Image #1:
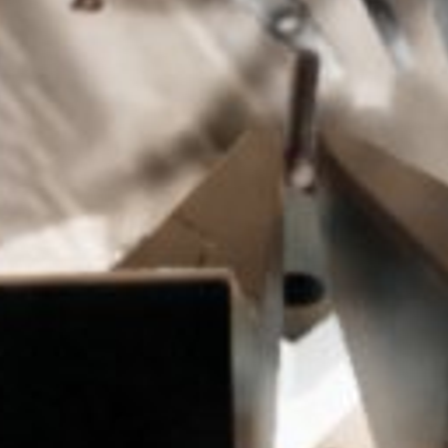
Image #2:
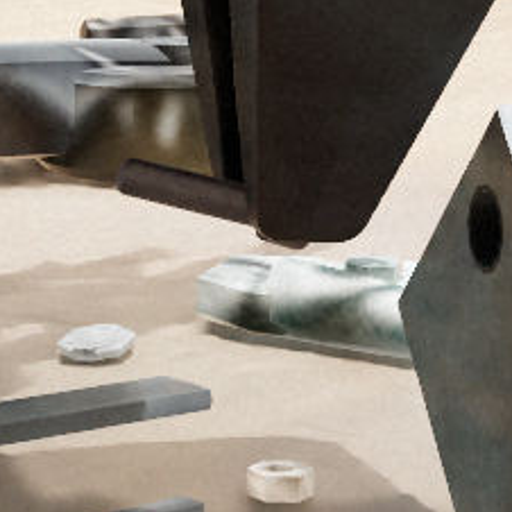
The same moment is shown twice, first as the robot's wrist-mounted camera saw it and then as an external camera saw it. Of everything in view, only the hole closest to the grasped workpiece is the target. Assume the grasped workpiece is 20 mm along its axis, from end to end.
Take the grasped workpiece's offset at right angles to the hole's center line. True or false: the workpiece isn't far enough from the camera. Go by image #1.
True
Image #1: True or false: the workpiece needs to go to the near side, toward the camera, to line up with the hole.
False
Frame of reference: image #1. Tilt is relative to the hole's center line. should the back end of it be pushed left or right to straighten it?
left
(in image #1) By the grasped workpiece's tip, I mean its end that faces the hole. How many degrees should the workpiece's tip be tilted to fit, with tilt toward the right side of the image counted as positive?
4.4°
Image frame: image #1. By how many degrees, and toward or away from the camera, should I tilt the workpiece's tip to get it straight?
13.9 degrees, toward the camera.
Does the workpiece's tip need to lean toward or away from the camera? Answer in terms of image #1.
It needs to lean toward the camera.
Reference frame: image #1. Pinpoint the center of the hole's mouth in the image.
[294, 289]
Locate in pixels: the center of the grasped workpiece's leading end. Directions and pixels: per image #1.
[293, 175]
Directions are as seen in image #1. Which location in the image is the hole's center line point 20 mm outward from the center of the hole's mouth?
[295, 168]
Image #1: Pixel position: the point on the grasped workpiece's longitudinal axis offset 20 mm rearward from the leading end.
[306, 55]
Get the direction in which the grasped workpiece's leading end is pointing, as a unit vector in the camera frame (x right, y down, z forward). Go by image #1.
[-0.04, 0.86, 0.51]
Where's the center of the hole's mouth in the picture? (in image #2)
[485, 229]
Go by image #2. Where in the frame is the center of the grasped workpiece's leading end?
[309, 220]
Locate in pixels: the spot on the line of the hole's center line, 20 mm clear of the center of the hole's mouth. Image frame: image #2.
[303, 236]
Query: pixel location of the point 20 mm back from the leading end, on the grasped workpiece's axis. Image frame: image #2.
[123, 175]
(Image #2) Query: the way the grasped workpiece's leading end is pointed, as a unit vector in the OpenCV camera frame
[0.91, 0.25, 0.34]
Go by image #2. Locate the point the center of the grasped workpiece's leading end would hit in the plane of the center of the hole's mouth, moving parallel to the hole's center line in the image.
[487, 214]
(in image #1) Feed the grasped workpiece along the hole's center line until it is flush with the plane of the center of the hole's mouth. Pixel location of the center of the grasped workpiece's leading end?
[292, 295]
